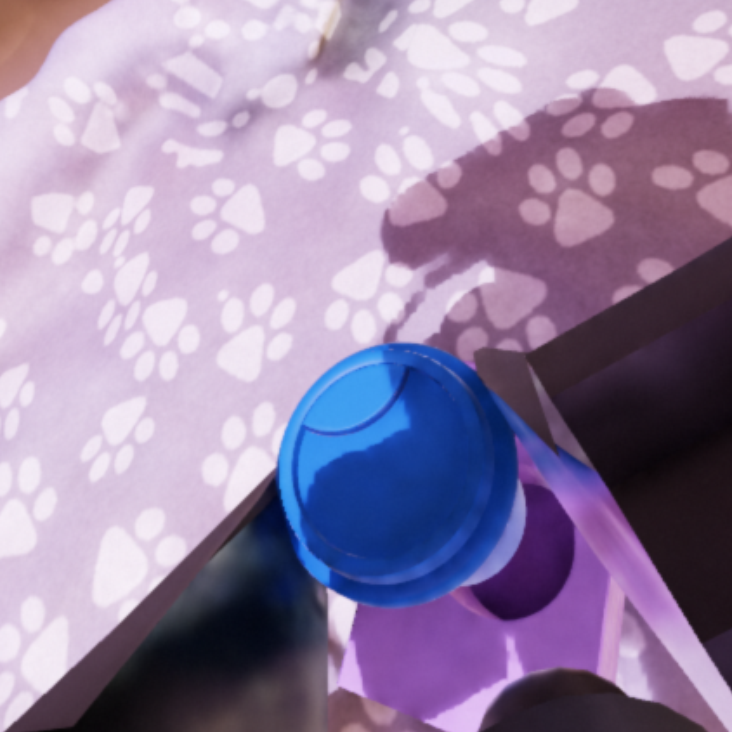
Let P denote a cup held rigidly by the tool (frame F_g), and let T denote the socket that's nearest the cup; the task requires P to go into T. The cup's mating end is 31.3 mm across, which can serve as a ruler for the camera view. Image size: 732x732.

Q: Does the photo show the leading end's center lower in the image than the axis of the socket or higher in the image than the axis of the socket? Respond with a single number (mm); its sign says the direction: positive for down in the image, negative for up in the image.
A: -1
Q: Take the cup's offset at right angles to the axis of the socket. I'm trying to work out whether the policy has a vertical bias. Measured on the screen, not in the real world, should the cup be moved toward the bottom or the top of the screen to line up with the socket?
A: Bottom
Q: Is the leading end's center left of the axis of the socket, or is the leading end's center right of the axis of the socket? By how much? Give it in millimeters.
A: Left, 2 mm
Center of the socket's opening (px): (498, 534)
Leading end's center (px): (458, 509)
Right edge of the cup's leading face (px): (527, 504)
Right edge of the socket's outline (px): (574, 530)
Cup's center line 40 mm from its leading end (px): (387, 461)
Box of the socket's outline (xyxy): [428, 459, 575, 619]
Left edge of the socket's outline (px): (428, 539)
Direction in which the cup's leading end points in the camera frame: [0.36, 0.51, 0.78]
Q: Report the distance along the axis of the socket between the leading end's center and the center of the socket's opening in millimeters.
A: Hard to tell when looking along the axis: roughly 13 to 31 mm. A look from the side would settle it.
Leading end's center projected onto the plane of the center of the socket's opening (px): (487, 528)
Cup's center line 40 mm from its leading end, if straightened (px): (387, 462)
